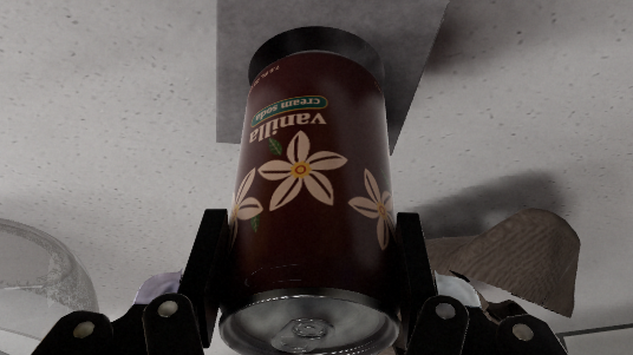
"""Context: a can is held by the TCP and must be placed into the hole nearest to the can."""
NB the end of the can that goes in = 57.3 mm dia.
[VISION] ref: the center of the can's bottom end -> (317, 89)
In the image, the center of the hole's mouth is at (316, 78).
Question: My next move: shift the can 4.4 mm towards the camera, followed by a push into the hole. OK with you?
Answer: Yes. It's already straight, so go ahead.
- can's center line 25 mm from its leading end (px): (315, 133)
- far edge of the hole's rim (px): (316, 122)
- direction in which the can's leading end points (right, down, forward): [-0.02, -0.71, 0.70]
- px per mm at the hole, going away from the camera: 1.6
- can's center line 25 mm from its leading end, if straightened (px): (316, 134)
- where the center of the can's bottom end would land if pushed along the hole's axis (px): (317, 85)
